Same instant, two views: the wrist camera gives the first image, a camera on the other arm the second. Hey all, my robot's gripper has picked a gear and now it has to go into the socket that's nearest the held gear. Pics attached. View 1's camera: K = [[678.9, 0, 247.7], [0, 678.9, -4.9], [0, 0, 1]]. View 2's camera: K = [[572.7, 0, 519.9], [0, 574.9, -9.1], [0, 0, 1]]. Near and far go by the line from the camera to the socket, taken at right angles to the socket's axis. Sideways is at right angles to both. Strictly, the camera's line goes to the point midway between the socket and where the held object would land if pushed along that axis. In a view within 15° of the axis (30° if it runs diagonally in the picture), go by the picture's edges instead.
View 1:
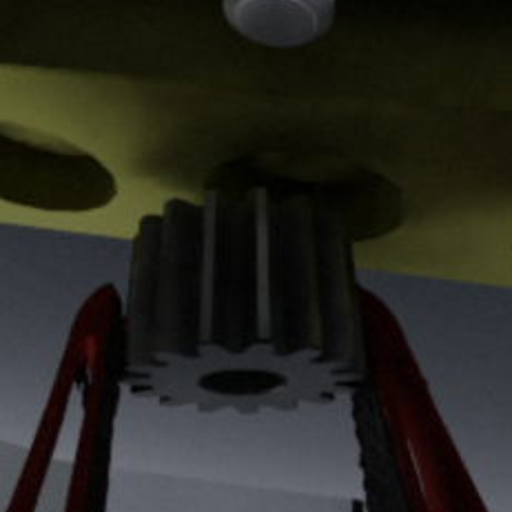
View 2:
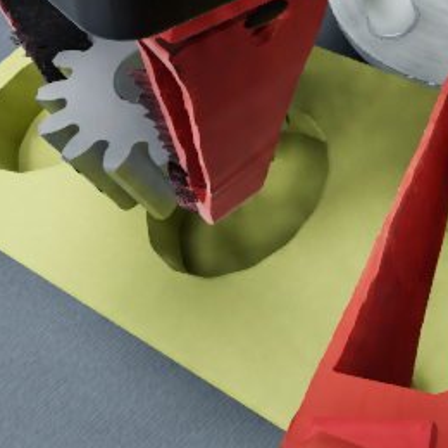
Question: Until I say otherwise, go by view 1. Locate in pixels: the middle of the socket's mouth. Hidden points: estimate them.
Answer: [304, 202]
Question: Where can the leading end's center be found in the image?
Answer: [242, 238]
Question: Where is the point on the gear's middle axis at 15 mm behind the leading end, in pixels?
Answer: [242, 318]
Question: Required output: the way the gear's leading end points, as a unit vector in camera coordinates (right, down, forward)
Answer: [-0.01, -0.72, 0.70]
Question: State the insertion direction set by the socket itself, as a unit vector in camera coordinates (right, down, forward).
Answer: [0.15, -0.75, 0.65]
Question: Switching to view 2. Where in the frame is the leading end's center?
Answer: [196, 129]
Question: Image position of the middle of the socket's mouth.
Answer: [240, 181]
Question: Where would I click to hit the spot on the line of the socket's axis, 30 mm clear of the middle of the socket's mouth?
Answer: [178, 120]
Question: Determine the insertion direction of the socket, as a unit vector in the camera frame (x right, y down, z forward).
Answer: [0.06, 0.66, 0.75]
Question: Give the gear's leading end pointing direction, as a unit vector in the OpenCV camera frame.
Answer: [-0.10, 0.65, 0.76]
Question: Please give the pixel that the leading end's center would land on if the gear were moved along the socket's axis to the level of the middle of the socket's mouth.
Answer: [217, 150]
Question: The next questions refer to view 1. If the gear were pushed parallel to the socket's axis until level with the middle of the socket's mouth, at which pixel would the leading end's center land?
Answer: [250, 186]
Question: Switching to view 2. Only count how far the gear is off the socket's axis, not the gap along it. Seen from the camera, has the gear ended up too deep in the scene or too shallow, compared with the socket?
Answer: Too deep
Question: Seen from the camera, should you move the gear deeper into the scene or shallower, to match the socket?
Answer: Shallower
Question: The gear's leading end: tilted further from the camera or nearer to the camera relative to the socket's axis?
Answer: Further
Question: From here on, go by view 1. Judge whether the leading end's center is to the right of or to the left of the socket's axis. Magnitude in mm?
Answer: 12 mm left
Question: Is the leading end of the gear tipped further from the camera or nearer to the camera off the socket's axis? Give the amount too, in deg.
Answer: 3.3° further
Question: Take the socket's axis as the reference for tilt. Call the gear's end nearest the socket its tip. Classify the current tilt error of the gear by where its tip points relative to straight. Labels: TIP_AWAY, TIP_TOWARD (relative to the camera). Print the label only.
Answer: TIP_AWAY
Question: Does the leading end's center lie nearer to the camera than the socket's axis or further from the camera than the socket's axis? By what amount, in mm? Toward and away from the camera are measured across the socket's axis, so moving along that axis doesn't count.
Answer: 3 mm nearer
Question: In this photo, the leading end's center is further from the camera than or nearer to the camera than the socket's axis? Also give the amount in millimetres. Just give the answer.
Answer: 3 mm nearer
